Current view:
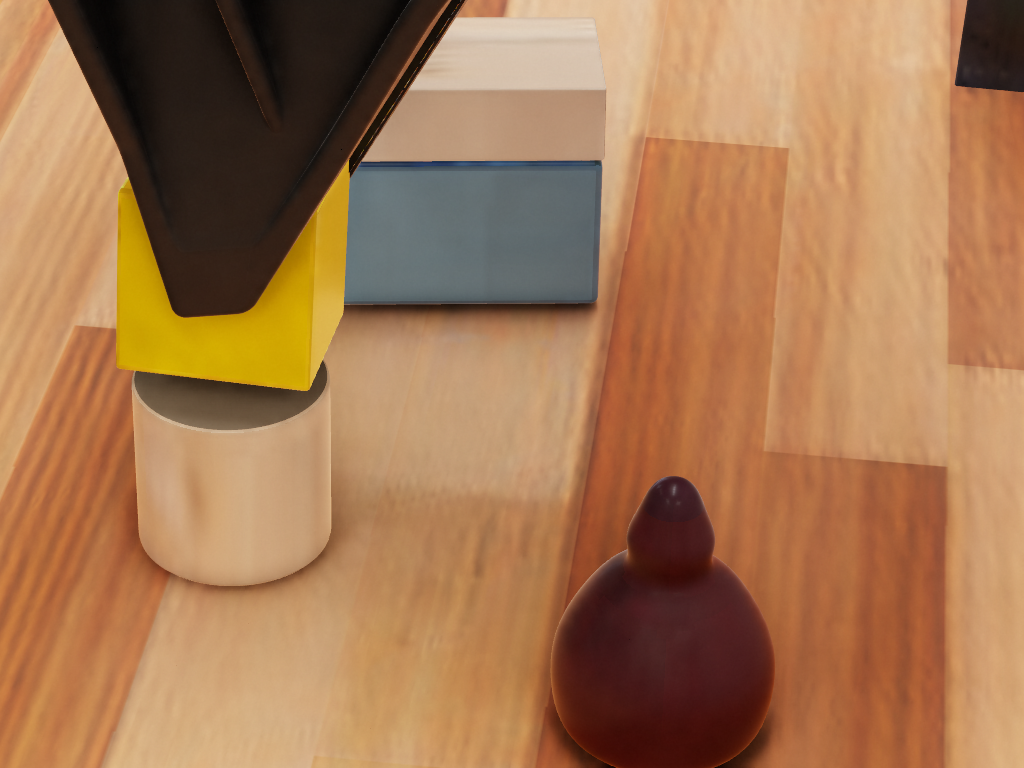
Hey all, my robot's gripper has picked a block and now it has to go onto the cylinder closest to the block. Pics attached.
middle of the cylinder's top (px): [230, 375]
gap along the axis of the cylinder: 6.5 mm
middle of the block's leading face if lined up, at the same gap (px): [229, 340]
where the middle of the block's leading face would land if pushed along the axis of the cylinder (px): [233, 377]
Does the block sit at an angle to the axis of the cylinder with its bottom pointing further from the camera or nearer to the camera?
nearer
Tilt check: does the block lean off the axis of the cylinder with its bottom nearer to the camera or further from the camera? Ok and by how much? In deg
nearer, 6 deg
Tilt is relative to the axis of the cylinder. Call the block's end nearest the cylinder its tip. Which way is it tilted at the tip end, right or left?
left
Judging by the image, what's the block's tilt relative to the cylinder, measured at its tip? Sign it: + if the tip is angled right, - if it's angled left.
-3°
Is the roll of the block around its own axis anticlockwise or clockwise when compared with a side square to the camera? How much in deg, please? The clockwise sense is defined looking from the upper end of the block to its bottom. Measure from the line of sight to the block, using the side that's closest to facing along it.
clockwise, 12 deg
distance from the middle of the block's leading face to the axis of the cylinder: 0.6 mm
